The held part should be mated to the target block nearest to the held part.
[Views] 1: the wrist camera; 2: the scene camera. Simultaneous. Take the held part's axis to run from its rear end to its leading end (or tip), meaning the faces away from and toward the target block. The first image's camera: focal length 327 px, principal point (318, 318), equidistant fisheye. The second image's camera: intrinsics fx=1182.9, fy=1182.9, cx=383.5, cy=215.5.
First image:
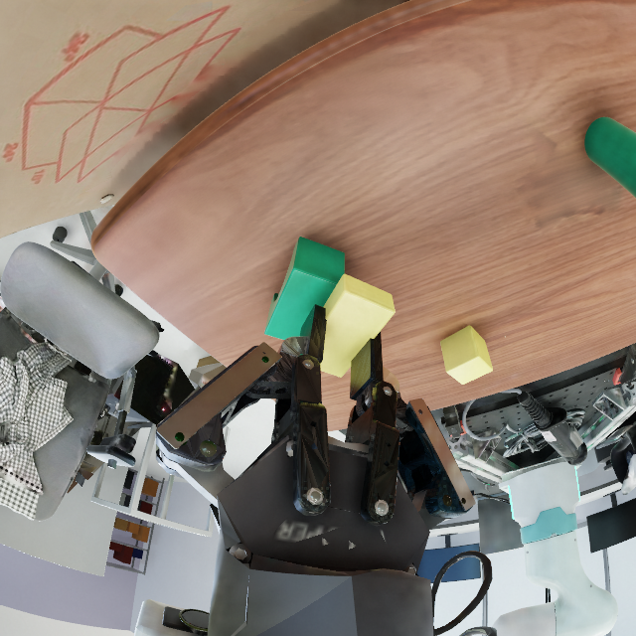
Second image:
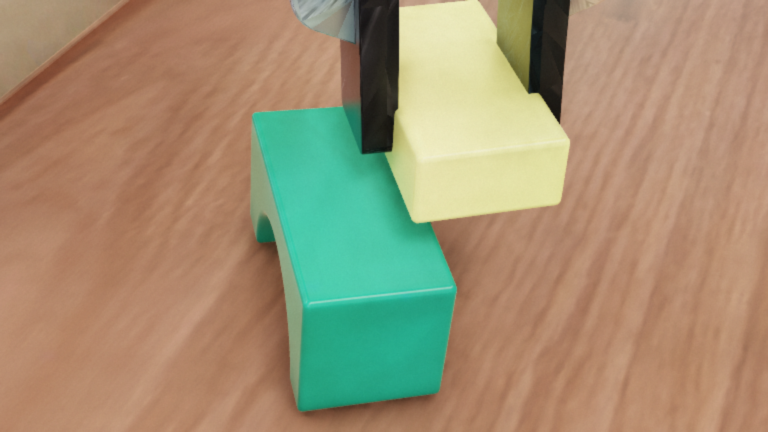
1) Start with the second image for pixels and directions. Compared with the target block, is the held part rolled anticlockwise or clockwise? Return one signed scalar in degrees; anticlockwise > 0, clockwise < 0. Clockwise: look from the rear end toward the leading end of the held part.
-1
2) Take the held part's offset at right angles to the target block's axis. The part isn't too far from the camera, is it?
Yes, it is.
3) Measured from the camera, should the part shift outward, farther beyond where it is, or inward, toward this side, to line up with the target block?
Inward
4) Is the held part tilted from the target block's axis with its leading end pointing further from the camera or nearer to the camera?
Nearer
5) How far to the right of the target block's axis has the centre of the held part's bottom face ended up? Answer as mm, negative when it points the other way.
+18.7
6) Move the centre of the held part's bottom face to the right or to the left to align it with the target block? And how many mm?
18.7 mm left
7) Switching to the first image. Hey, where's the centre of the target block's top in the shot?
(300, 312)
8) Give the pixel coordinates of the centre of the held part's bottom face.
(342, 321)
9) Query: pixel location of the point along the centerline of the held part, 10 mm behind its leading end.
(341, 334)
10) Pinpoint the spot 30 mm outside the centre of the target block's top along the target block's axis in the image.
(294, 355)
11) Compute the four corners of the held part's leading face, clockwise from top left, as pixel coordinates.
(343, 272), (392, 293), (341, 360), (299, 345)
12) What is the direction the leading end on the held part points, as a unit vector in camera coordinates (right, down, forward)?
[0.09, -0.67, 0.74]
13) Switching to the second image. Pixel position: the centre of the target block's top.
(346, 192)
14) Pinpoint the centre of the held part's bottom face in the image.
(446, 132)
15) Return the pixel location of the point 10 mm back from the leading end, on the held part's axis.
(447, 90)
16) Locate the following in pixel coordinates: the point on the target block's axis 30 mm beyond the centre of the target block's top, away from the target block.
(356, 64)
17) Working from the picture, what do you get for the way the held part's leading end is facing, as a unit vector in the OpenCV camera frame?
[0.00, 0.81, 0.58]
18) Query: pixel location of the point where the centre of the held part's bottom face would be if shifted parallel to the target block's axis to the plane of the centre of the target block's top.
(443, 153)
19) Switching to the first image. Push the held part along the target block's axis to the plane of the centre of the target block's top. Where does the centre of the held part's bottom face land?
(342, 314)
